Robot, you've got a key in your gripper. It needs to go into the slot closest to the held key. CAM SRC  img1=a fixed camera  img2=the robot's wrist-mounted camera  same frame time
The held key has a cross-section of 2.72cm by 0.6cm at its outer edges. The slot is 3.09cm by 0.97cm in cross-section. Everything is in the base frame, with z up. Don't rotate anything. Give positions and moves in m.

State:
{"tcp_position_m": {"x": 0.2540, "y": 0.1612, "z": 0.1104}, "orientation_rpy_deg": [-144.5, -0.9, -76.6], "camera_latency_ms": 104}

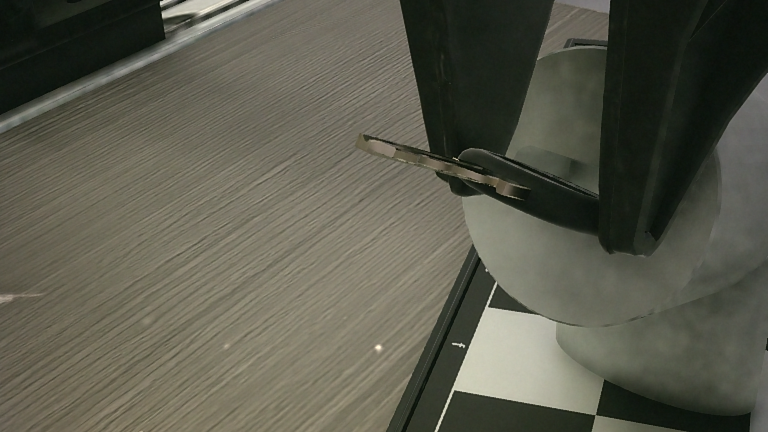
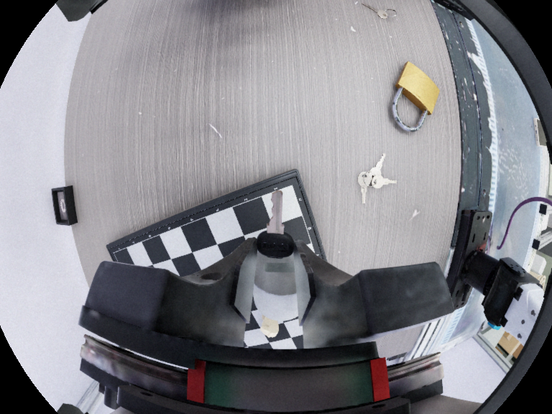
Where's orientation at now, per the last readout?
[-144.5, -0.9, -76.6]
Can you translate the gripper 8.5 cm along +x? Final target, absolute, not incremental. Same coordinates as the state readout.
{"x": 0.3390, "y": 0.1612, "z": 0.1104}
